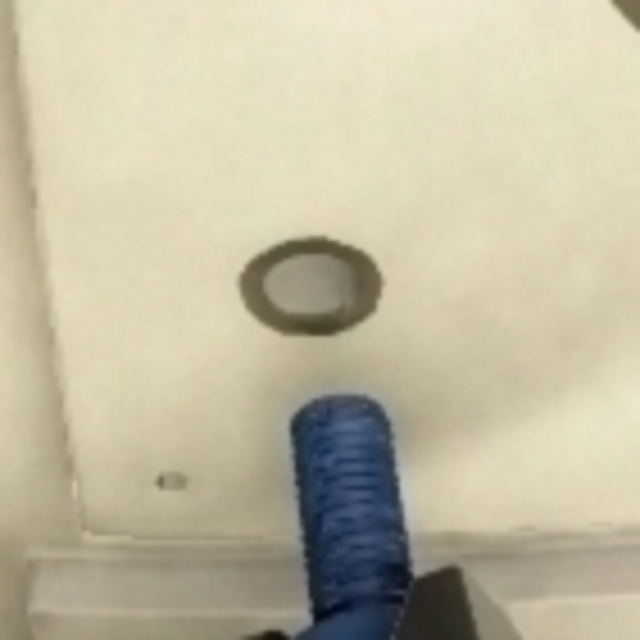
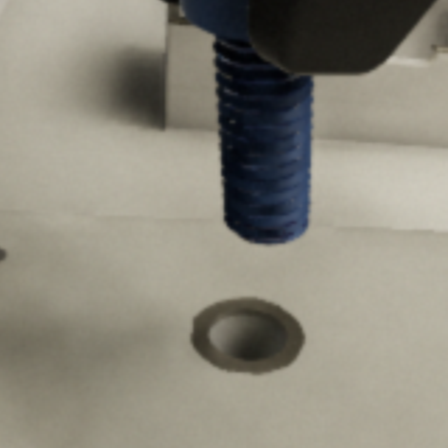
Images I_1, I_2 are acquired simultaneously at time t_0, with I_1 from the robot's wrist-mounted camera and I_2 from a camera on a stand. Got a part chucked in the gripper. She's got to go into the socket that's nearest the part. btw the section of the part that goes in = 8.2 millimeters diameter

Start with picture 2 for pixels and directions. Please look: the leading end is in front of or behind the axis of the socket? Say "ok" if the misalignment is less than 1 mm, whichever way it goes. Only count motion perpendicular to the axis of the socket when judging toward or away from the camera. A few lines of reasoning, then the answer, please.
Picture 2: leading end at (267, 221), socket at (248, 333)
Picture 1: leading end at (339, 421), socket at (311, 288)
Let g be the gap along the axis, d the offset away from picture 2's camera, and s the offset to the right in picture 2
s ≈ 0.5 mm
In picture 2 it looks 11.0 mm out along the axis: 0.76 g + 0.65 d = 11.0
In picture 1 it looks 1.6 mm across the axis (right is positive): -0.98 d + 0.22 s = 1.6
Solving: g = 15.8 mm, d = -1.5 mm
Answer: in front

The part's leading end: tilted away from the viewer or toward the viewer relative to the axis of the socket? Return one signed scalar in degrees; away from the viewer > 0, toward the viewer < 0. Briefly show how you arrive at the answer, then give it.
Leading end at (267, 221)
10 mm back along its center line: (265, 128)
If it were straight, that would be at (279, 125)
The difference has a component of 3.9 px toward the viewer
At about 4.83 px/mm, that's 3.9 / 4.83 = 0.8 mm
Its back end leans asin(0.8 / 10) = 5° that way, so its leading end points away from the viewer
Answer: +5

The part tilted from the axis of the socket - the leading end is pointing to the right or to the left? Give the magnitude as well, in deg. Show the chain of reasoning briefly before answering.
Leading end at (267, 221)
10 mm back along its center line: (265, 128)
If it were straight, that would be at (279, 125)
The difference has a component of 13.0 px to the left
At about 11.41 px/mm, that's 13.0 / 11.41 = 1.1 mm
Its back end leans asin(1.1 / 10) = 6° that way, so its leading end points to the right
Answer: 6 degrees right

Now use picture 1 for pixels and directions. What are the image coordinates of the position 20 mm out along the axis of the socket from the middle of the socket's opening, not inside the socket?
(321, 462)

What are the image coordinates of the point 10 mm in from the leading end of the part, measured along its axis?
(353, 526)

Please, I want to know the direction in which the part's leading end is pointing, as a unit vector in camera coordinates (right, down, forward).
[-0.10, -0.65, 0.75]

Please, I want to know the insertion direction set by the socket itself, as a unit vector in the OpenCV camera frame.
[-0.04, -0.55, 0.83]

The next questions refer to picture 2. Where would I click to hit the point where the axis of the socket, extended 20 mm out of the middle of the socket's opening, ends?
(267, 174)

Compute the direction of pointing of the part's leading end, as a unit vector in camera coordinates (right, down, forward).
[-0.05, 0.73, 0.68]

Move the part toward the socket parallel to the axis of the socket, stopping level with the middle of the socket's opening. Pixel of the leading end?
(251, 343)

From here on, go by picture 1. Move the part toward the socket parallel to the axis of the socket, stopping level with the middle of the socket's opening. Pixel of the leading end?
(330, 286)

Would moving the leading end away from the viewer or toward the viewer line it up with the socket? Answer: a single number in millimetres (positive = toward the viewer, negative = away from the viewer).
-0.1
